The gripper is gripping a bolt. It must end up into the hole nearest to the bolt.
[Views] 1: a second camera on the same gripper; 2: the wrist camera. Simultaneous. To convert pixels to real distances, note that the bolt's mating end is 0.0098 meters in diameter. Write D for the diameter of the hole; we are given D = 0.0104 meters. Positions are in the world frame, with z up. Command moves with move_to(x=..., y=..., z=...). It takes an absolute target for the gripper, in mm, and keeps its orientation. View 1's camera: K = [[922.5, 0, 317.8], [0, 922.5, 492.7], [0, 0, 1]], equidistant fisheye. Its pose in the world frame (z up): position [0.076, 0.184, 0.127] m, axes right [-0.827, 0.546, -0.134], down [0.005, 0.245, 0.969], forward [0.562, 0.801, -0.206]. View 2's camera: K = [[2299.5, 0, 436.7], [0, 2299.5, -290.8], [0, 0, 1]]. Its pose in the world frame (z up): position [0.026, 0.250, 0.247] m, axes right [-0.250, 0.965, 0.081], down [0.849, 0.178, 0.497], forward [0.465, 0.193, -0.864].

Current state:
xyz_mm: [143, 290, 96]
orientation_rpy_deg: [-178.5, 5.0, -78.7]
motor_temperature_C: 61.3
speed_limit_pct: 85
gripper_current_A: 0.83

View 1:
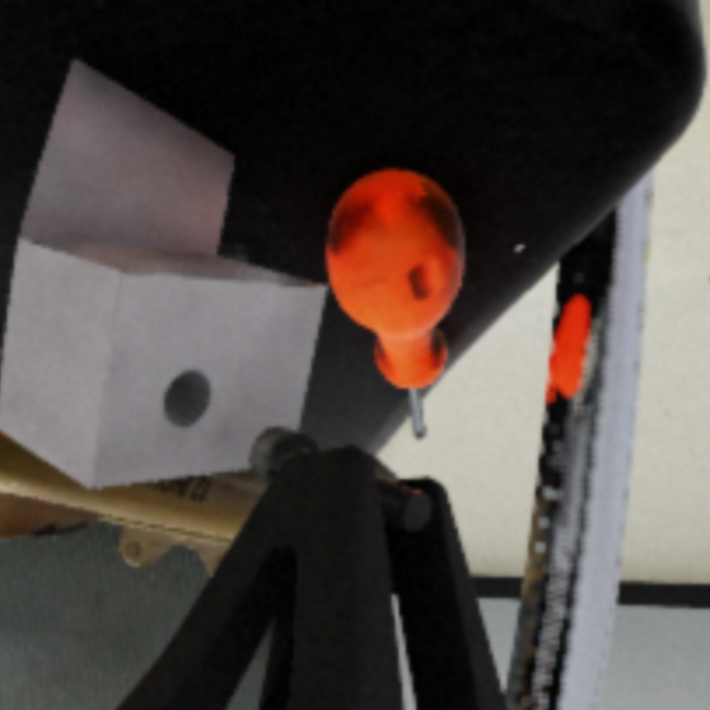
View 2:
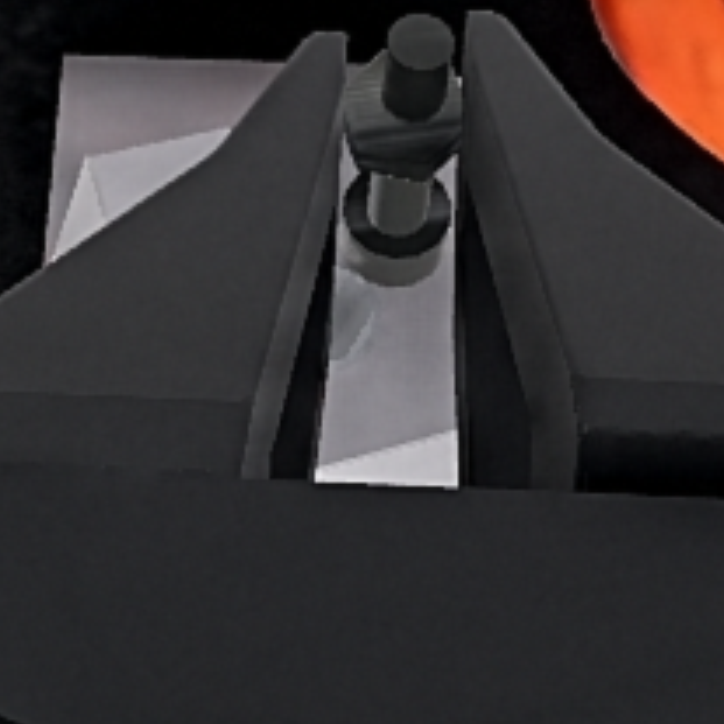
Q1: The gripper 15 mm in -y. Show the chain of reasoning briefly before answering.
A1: Now at [143, 290, 96]
Move by [0, -15, 0]
x: 143 + 0 = 143
y: 290 - 15 = 275
z: 96 + 0 = 96
So: move_to(x=143, y=275, z=96)

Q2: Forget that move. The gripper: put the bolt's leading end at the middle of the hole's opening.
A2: move_to(x=162, y=288, z=86)
